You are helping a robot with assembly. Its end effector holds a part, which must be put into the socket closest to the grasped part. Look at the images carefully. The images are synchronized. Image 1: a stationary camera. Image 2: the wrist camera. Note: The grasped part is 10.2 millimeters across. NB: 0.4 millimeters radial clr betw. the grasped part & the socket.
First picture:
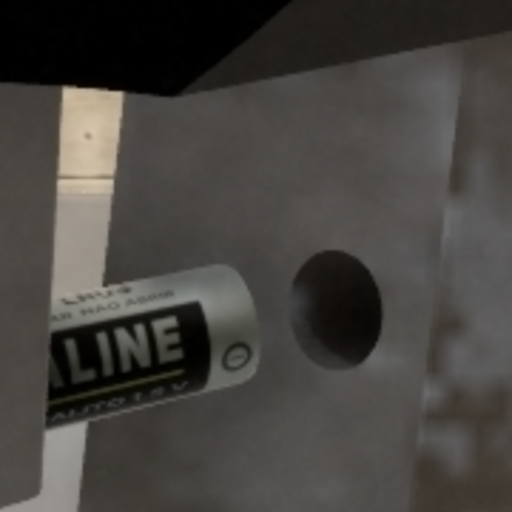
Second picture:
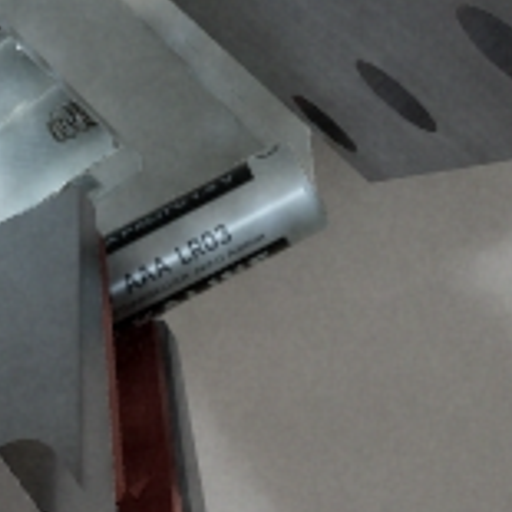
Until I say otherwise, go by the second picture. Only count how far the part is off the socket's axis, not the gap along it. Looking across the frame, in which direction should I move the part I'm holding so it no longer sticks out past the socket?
To the right.
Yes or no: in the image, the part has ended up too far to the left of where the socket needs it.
Yes
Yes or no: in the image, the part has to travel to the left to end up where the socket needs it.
No
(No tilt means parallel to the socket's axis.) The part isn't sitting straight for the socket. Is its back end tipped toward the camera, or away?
Away
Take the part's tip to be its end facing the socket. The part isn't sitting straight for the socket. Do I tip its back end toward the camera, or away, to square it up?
Toward
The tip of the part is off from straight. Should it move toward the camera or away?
away
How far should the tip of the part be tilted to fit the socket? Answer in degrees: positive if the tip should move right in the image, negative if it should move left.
-20.8°
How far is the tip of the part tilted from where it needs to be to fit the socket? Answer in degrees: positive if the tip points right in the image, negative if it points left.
+20.8°
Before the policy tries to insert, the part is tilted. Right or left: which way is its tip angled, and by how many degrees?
Right, 20.8 degrees
